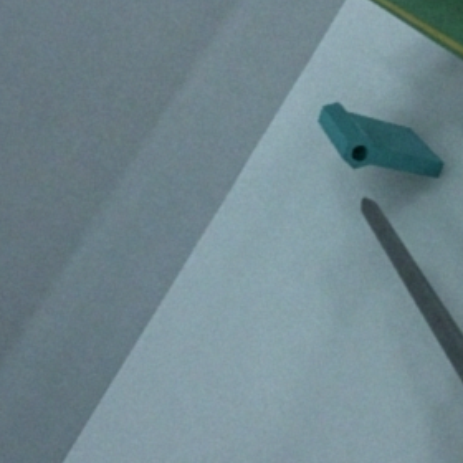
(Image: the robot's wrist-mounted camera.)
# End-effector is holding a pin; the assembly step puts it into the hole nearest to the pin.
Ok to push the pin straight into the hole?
Not yet. Tilt the pin's back end 2° to the right and 4° toward the bottom of the picture, pivoting on its leading end. Move the pin 8.8 mm to the right and 1.1 mm toward the top of the picture. Then push it straight in.
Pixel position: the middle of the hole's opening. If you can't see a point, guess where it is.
[359, 153]
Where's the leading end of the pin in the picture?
[364, 200]
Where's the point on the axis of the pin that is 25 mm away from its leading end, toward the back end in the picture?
[385, 233]
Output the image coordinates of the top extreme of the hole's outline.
[359, 145]
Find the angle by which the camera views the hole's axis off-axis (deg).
30
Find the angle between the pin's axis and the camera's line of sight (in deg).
29
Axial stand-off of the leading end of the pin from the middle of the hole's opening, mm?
33.9 mm
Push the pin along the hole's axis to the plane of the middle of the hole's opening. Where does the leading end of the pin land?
[338, 159]
